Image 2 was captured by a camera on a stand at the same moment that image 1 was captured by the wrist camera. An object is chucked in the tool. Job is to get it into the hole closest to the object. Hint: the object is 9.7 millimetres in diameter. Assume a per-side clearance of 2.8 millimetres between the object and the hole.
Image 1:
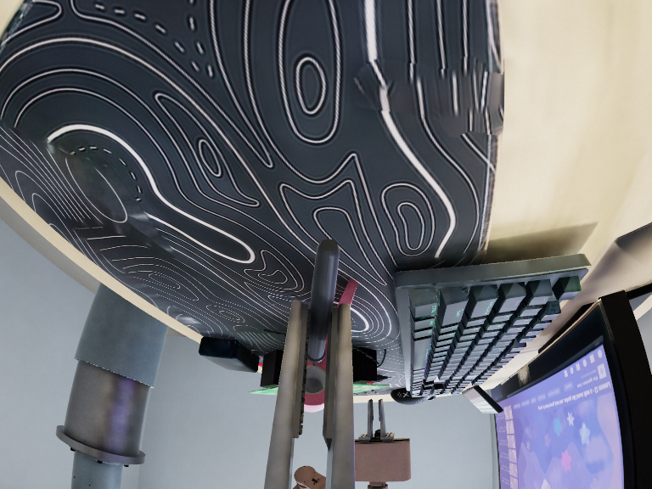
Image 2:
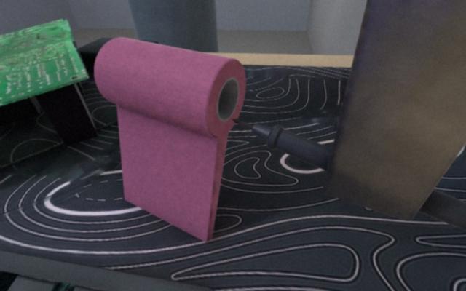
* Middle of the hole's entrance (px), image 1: (312, 379)
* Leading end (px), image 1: (314, 365)
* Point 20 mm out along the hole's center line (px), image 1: (313, 373)
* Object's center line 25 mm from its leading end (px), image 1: (316, 348)
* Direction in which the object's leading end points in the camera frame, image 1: [-0.07, 0.68, 0.73]
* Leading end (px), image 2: (231, 119)
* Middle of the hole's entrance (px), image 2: (228, 100)
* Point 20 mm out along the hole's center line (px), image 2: (278, 113)
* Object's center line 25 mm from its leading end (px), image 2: (290, 143)
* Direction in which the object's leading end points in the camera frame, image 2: [-0.87, -0.39, 0.30]
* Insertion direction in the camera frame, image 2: [-0.88, -0.30, 0.38]
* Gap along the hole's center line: 1.3 mm
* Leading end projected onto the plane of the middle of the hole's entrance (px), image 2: (228, 118)
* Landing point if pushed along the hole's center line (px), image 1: (314, 366)

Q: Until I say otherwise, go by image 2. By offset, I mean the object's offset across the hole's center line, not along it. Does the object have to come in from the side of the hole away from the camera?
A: Yes

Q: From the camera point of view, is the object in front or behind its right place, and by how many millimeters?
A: Behind, 4.6 mm

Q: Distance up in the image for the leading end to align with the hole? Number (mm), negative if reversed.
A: 6.8

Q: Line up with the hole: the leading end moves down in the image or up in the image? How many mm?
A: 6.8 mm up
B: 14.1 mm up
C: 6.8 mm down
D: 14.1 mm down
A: A

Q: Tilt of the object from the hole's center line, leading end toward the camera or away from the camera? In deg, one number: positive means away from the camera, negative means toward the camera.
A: -4

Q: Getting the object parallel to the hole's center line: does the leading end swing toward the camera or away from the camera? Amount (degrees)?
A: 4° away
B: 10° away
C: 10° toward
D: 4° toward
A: A

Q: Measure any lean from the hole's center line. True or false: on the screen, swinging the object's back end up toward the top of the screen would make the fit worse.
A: False

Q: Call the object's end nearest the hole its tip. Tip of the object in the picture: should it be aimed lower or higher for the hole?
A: lower
